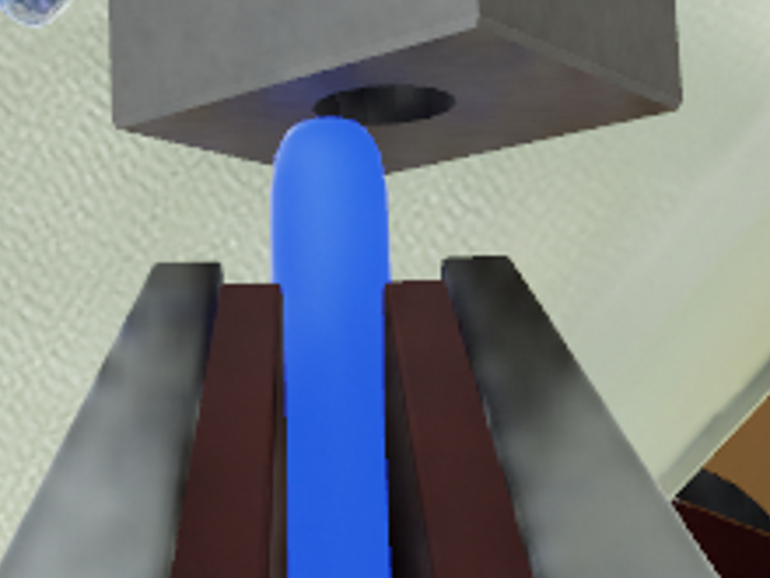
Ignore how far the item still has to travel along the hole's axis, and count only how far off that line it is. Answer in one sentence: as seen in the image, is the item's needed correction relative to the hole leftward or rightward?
Its needed correction is rightward.

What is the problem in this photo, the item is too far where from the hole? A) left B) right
A

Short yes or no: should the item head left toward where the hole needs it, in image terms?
No

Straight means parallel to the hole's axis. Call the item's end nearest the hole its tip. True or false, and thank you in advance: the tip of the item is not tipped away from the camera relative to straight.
False

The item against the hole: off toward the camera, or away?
toward the camera

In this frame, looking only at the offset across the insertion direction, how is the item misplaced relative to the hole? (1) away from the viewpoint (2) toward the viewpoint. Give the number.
2
